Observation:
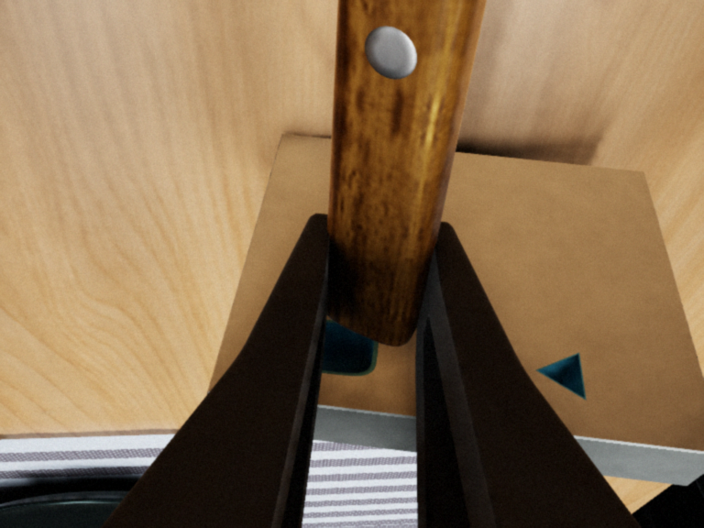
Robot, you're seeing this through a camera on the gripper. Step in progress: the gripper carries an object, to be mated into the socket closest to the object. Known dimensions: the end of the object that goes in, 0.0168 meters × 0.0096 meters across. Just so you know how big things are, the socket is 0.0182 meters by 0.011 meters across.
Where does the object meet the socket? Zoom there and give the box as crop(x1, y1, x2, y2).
crop(100, 20, 490, 410)
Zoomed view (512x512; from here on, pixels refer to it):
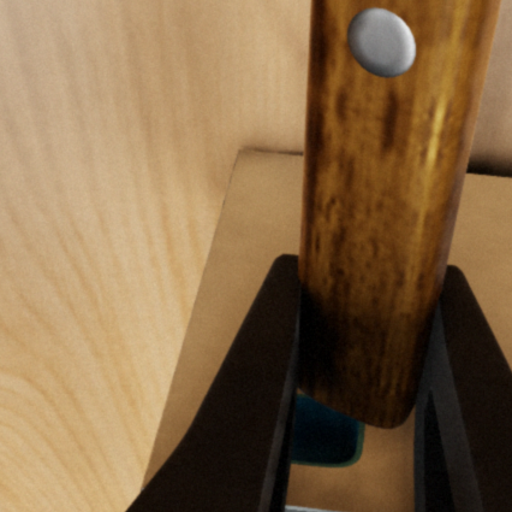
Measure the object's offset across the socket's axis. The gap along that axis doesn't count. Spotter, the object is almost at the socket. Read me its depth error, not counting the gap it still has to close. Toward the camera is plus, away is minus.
+0.8 mm
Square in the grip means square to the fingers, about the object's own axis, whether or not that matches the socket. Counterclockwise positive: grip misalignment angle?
-24°
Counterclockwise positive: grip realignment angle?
+24°
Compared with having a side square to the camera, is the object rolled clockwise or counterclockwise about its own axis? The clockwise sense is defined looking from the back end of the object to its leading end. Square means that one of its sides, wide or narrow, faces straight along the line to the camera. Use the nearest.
clockwise
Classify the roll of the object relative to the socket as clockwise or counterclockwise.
clockwise
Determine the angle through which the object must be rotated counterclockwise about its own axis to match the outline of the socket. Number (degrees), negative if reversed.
20
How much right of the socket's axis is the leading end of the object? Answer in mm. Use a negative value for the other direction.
8.0
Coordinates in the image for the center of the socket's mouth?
(297, 427)
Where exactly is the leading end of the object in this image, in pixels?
(355, 396)
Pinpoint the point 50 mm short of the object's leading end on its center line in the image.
(394, 85)
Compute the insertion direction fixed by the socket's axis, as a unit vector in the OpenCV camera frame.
[-0.04, 0.63, 0.78]
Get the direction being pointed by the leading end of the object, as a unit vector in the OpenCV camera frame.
[-0.05, 0.63, 0.77]
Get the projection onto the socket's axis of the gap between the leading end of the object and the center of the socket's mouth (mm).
10.6 mm
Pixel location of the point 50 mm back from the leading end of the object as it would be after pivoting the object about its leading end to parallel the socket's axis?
(390, 87)
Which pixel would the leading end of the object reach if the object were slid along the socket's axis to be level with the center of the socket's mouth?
(350, 436)
